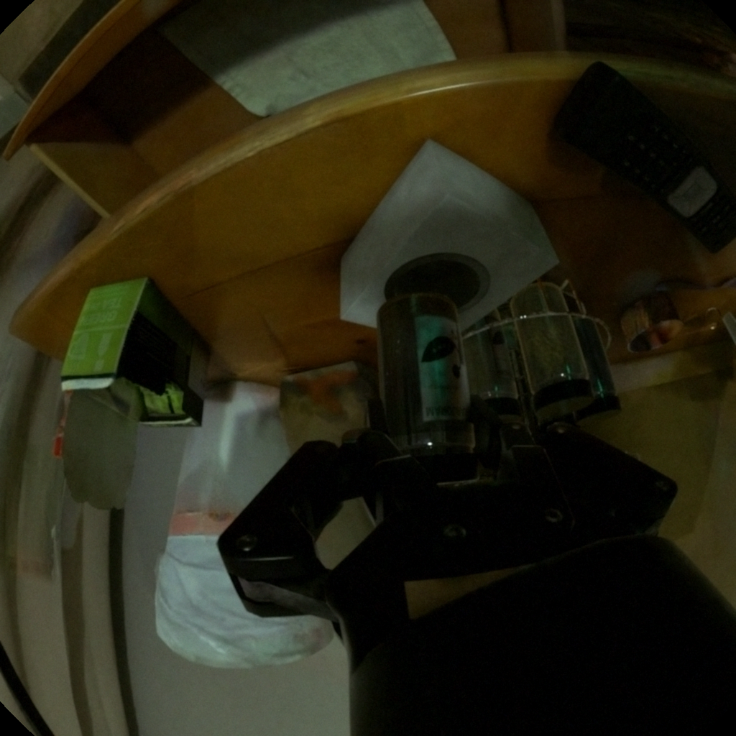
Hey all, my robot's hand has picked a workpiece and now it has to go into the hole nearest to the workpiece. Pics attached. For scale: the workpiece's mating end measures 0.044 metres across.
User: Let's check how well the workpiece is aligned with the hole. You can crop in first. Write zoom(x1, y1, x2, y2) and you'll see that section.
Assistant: zoom(240, 210, 580, 550)
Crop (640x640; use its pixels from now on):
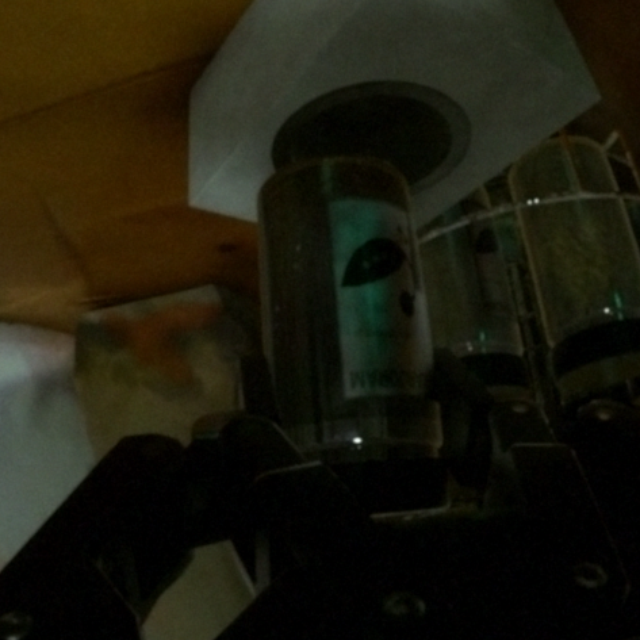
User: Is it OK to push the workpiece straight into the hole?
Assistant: No. Tilt the workpiece's back end 4° towards the camera, pivoting on its leading end. Shift the workpiece 14 mm right and 6 mm towards the camera. Then slide it straight in.
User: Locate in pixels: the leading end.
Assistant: (331, 191)
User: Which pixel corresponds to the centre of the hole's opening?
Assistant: (372, 150)
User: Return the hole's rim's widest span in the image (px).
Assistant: 163
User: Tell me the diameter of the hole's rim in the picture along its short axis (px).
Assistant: 98
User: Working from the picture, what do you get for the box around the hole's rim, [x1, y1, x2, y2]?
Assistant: [290, 95, 452, 195]
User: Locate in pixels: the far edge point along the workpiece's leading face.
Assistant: (338, 224)
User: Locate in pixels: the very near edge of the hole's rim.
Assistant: (366, 96)
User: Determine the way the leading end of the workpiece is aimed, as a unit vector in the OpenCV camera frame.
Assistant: [-0.04, -0.93, 0.35]
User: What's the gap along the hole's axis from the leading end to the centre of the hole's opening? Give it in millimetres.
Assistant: 8 mm
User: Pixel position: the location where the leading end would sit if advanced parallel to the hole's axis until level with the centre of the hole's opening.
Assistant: (328, 168)
